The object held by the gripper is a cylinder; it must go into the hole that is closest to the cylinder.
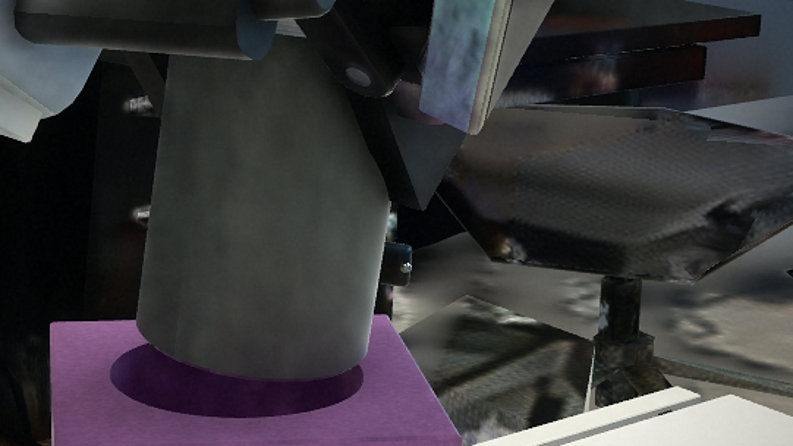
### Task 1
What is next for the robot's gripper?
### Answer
Tilt the cylinder's upper end 6.5 degrees left and 2.6 degrees to the far side, pivoting on its leading end. Shift the cylinder 2.5 mm left and 5.2 mm to the near side. Then push it straight in.
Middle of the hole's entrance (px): (237, 372)
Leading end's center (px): (251, 337)
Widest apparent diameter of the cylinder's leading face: 233 px
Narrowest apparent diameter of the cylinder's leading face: 83 px
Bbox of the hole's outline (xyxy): [109, 332, 363, 417]
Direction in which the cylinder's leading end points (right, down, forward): [-0.14, 0.94, 0.31]
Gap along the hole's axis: 5.1 mm
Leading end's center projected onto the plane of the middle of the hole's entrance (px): (251, 363)
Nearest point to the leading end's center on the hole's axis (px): (238, 346)
